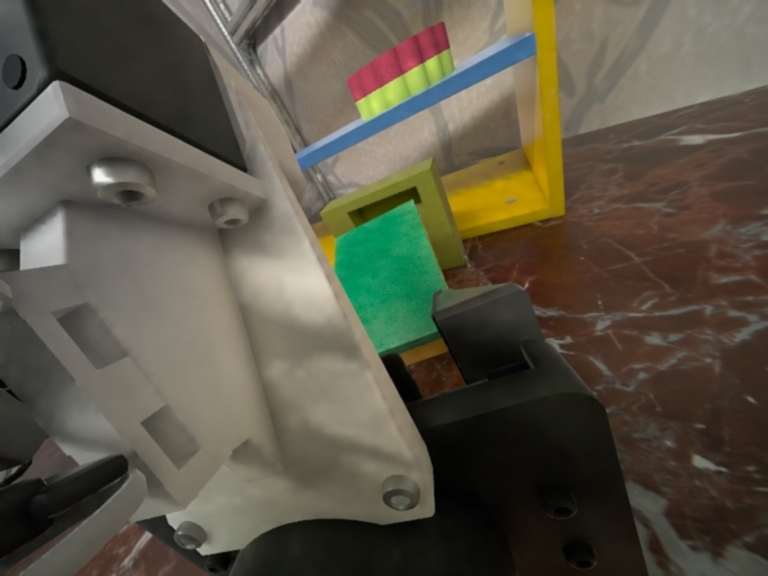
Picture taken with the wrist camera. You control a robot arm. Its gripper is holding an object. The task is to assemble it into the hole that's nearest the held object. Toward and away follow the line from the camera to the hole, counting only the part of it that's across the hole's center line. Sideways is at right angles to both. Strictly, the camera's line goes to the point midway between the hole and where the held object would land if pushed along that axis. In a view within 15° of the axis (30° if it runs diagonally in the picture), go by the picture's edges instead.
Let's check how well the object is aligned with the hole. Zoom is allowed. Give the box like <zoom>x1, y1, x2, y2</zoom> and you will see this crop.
<zoom>170, 130, 480, 440</zoom>
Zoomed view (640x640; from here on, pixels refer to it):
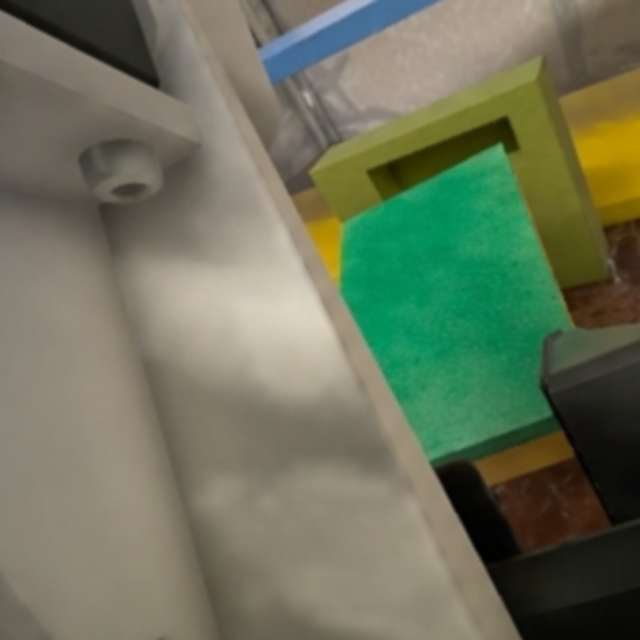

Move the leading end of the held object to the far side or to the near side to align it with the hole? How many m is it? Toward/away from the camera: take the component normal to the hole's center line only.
0.0016 m to the far side

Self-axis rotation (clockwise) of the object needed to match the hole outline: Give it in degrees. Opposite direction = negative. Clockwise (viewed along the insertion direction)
0

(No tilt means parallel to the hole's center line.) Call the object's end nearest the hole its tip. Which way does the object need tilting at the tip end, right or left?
Right

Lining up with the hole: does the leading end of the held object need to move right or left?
left

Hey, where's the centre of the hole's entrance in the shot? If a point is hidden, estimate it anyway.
[443, 167]

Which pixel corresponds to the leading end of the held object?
[430, 204]

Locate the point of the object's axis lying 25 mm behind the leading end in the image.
[437, 243]

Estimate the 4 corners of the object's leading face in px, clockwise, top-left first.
[341, 222], [500, 141], [521, 186], [370, 259]

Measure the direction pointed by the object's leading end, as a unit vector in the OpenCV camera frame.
[-0.11, -0.71, 0.70]

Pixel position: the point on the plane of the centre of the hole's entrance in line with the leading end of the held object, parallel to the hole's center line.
[448, 167]

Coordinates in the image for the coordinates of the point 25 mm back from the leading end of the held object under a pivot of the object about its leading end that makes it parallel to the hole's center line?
[414, 239]

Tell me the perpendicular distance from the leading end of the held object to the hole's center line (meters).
0.0027
